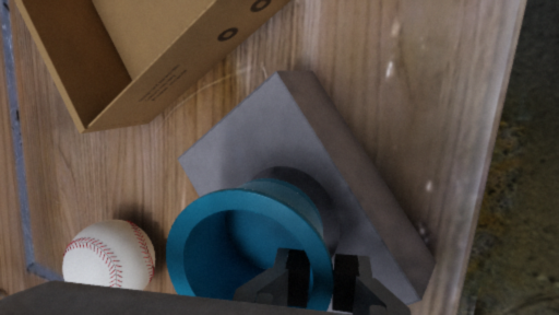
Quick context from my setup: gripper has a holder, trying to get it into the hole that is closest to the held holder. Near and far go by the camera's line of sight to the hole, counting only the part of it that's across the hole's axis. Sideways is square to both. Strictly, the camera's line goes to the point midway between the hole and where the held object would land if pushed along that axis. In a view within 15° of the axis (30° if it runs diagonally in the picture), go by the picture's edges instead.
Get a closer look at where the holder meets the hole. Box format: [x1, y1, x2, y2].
[150, 45, 420, 315]
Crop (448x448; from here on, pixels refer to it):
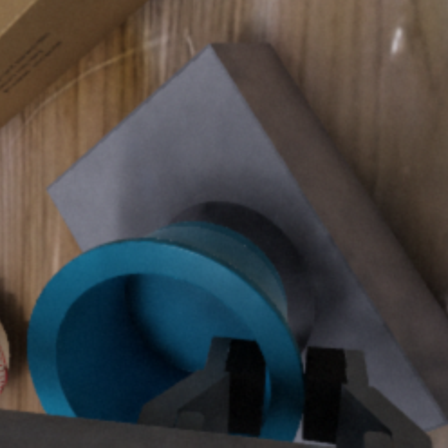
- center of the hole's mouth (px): [227, 292]
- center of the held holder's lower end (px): [202, 301]
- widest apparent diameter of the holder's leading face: 172 px
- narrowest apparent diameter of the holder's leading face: 148 px
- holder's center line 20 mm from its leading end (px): [183, 333]
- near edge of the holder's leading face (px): [266, 254]
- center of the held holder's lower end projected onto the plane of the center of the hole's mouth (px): [234, 280]
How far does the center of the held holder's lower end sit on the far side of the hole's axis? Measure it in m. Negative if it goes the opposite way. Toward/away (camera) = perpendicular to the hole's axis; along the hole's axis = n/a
-0.0053
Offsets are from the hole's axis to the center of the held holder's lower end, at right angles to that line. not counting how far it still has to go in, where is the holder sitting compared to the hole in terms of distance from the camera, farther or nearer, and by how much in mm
nearer, 5.3 mm
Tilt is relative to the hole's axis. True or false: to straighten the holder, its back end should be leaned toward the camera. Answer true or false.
false
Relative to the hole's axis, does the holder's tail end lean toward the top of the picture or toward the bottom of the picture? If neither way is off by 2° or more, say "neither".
down
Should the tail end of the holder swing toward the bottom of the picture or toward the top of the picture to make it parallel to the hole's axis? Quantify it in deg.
14° up
